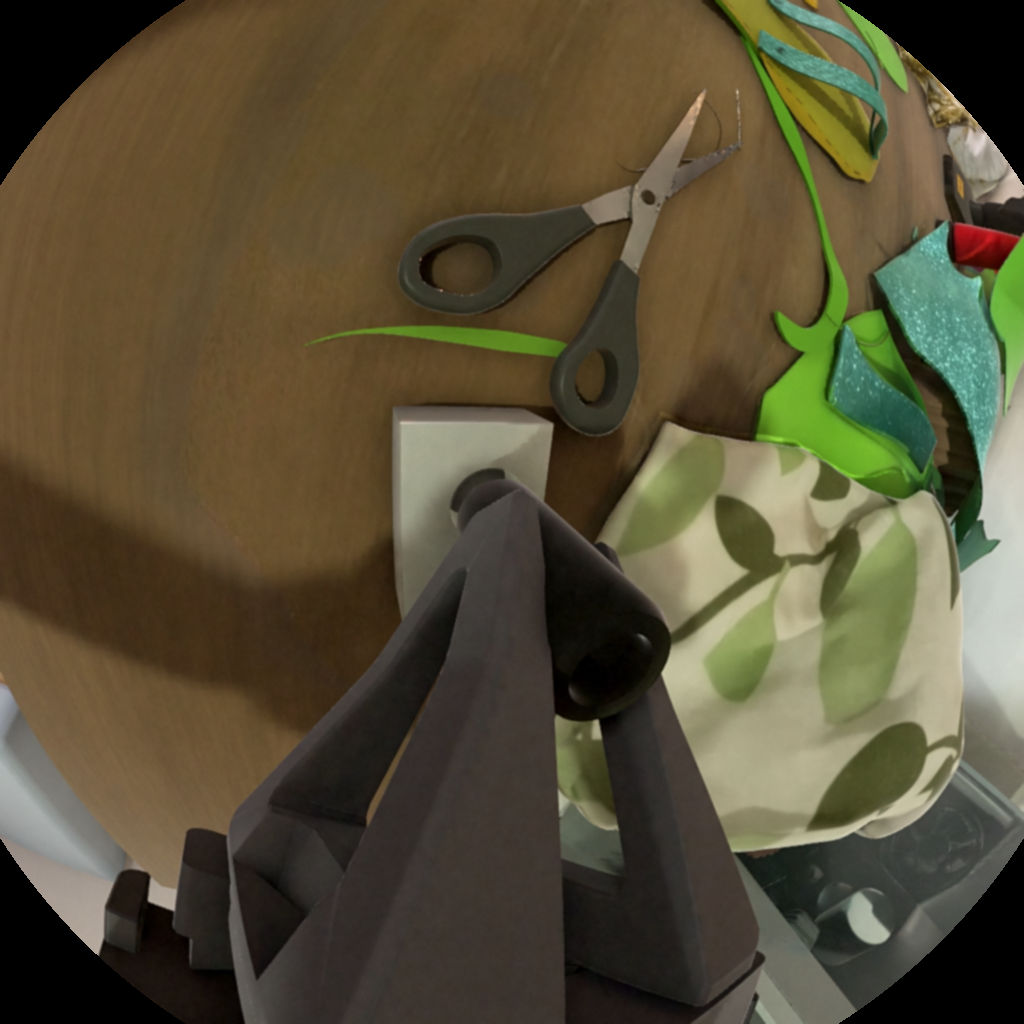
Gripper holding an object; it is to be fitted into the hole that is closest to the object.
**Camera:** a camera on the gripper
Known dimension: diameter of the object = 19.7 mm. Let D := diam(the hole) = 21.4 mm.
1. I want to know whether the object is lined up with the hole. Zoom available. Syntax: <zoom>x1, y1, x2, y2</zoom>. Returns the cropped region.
<zoom>310, 370, 750, 810</zoom>
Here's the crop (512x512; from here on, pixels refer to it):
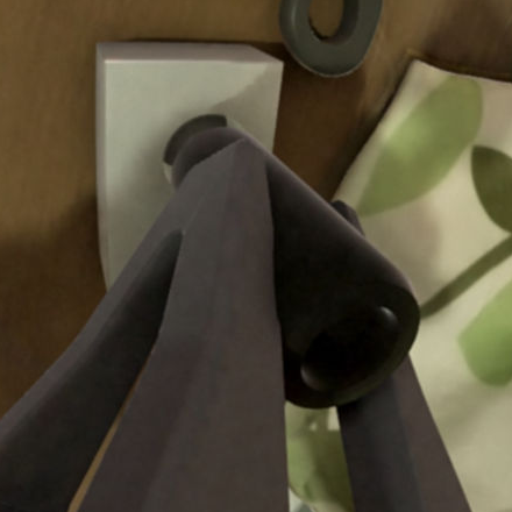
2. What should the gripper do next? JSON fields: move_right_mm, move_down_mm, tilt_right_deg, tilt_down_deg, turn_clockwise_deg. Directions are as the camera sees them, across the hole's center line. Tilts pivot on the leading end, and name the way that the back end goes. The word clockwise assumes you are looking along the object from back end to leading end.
{"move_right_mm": 2.8, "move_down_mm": 4.2, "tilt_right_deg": 2, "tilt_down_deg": 4, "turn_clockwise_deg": 0}
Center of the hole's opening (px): (208, 157)
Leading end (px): (217, 171)
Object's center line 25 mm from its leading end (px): (260, 229)
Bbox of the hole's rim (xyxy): [163, 114, 251, 198]
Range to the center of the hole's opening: 11.4 cm
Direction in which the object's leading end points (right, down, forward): [-0.30, -0.34, 0.89]
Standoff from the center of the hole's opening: 16.3 mm
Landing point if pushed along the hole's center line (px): (196, 142)
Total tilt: 4°
